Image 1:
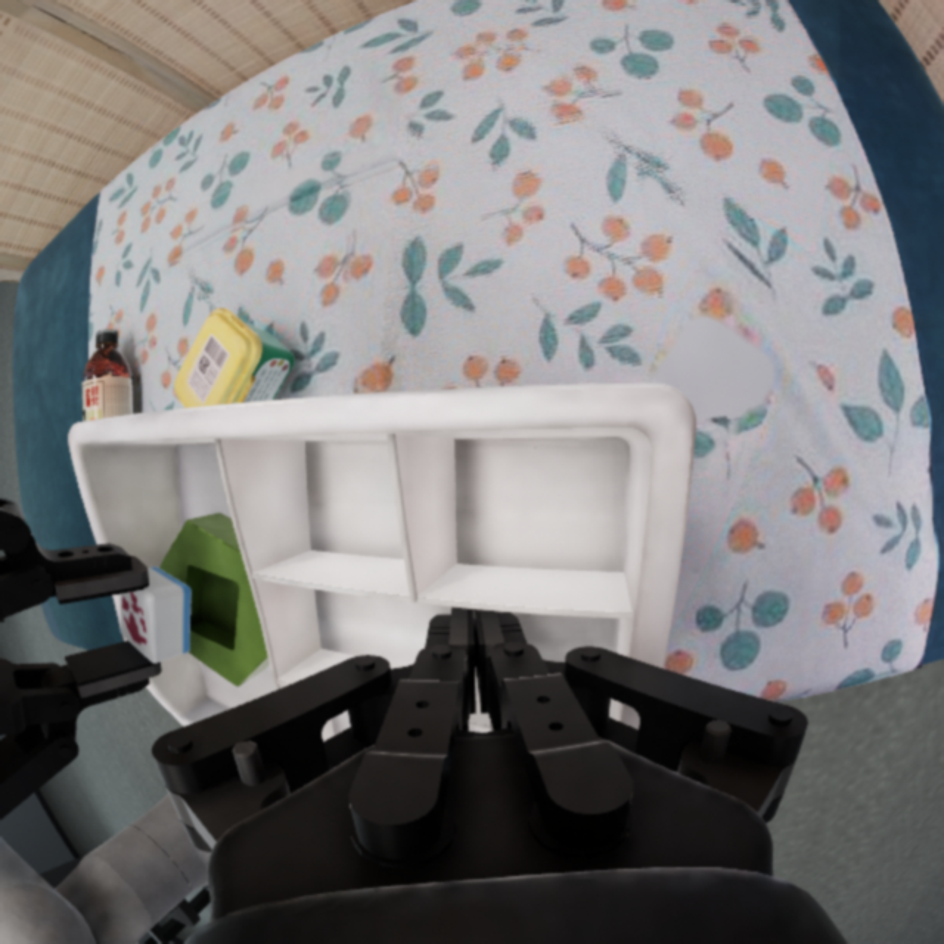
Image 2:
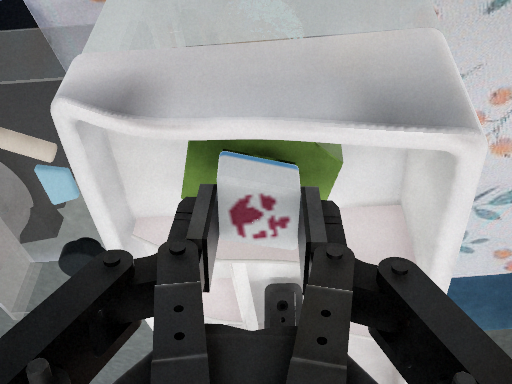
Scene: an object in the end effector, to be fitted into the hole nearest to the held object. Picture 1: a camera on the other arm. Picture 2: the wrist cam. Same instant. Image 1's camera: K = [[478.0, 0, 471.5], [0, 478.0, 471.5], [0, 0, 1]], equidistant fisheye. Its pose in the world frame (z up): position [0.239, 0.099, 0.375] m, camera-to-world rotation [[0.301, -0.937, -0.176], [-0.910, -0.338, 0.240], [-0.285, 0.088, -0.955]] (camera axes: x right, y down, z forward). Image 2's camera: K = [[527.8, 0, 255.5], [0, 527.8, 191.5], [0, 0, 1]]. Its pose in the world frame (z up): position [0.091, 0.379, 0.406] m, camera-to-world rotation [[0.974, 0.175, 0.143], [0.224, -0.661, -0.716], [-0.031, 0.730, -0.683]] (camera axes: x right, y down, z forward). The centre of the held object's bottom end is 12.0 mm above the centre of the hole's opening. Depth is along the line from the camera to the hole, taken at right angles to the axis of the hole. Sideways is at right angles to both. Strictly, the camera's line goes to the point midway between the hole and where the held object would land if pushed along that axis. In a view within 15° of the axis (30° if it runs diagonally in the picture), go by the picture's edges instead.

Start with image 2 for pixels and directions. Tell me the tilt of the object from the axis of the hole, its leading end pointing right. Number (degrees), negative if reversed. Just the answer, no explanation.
-1
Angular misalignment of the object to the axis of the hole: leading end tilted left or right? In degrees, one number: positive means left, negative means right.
1
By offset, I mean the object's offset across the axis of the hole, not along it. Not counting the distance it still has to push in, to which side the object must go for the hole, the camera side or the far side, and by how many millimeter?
To the far side, 10 mm.
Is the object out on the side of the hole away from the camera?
No
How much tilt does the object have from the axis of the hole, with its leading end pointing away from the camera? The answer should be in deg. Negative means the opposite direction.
9
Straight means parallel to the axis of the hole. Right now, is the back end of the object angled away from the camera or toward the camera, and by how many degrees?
Toward the camera, 9 degrees
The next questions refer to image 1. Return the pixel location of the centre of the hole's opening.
[209, 607]
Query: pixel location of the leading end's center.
[172, 607]
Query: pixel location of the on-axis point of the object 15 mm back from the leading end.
[142, 615]
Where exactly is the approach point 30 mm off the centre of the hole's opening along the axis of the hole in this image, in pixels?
[154, 630]
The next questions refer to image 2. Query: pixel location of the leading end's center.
[259, 186]
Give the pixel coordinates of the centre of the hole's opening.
[258, 182]
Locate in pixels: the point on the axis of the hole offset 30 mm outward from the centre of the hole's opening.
[256, 237]
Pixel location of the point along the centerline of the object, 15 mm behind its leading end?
[259, 210]
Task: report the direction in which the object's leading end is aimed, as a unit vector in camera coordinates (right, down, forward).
[0.00, -0.62, 0.79]
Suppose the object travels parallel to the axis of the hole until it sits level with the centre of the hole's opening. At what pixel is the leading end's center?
[259, 165]
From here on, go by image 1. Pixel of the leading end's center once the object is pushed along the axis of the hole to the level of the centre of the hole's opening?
[193, 599]
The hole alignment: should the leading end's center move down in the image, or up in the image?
down
